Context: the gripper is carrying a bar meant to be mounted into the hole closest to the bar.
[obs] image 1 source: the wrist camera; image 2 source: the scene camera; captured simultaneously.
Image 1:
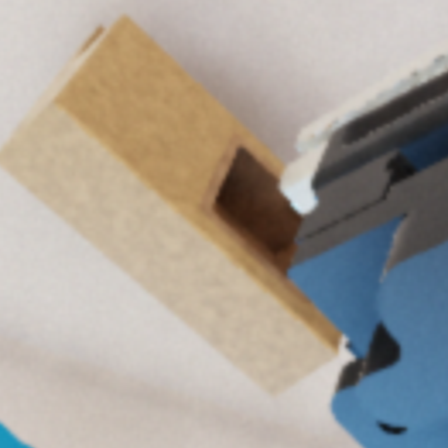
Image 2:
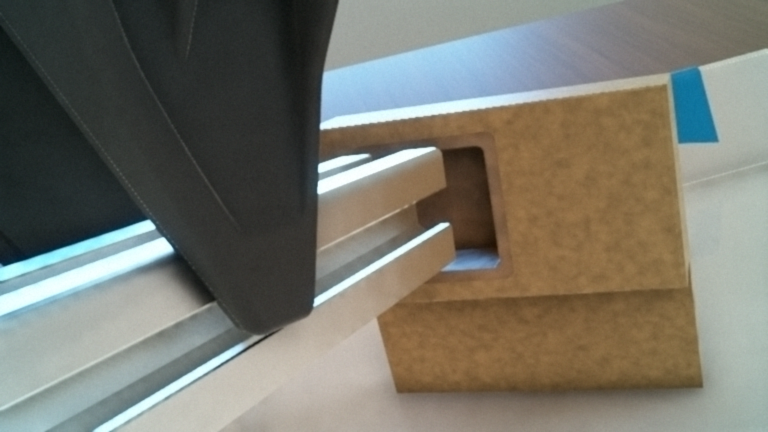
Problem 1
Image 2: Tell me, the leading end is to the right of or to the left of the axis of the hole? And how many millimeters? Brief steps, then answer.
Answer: Leading end at (395, 209), hole at (431, 212)
Gap along the axis ≈ 13.9 mm
Pushed straight in, it lands at (418, 191)
Its miss has a component of 13.4 px left
Scale that way ≈ 5.12 px/mm
Offset = 13.4 / 5.12 = 2.6 mm
Answer: left, 2.6 mm
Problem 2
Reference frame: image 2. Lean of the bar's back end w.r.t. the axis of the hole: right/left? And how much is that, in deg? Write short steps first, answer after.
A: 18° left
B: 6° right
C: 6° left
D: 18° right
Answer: Leading end at (395, 209)
50 mm back along its center line: (237, 287)
If it were straight, that would be at (272, 307)
The difference has a component of 36.4 px left
At about 7.27 px/mm, that's 36.4 / 7.27 = 5.0 mm
Its back end leans asin(5.0 / 50) = 6° that way, so its leading end points right
Answer: C
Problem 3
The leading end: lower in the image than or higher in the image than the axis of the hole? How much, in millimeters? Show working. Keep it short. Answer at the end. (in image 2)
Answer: Leading end at (395, 209), hole at (431, 212)
Gap along the axis ≈ 13.9 mm
Pushed straight in, it lands at (418, 191)
Its miss has a component of 19.9 px toward the top of the picture
Scale that way ≈ 5.14 px/mm
Offset = 19.9 / 5.14 = 3.9 mm
Answer: higher, 3.9 mm
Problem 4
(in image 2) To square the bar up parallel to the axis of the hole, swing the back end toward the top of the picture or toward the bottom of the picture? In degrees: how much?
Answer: down, 2°
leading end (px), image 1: (325, 195)
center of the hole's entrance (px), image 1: (270, 215)
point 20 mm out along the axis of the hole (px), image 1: (345, 158)
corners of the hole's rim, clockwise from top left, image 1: (240, 143), (322, 220), (302, 292), (210, 209)
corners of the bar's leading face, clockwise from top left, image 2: (336, 157), (441, 147), (457, 262), (353, 267)
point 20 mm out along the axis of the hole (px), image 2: (399, 241)
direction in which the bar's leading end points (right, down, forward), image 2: [0.41, -0.20, 0.89]
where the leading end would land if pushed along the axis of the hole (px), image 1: (272, 234)
